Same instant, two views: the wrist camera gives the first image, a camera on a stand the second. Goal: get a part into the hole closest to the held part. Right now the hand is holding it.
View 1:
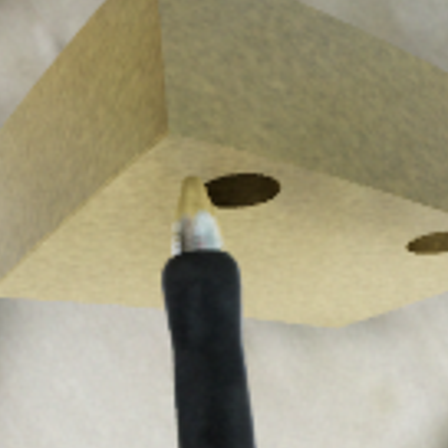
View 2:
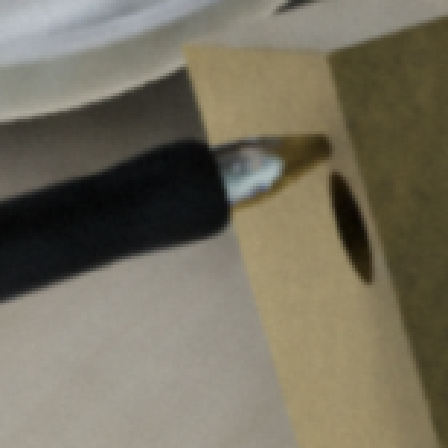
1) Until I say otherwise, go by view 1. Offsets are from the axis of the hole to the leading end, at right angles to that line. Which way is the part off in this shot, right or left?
It's off to the left.
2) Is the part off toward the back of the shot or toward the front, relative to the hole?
Toward the front
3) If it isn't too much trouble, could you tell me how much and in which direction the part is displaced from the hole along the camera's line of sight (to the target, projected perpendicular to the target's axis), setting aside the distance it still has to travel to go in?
7.2 mm toward the camera
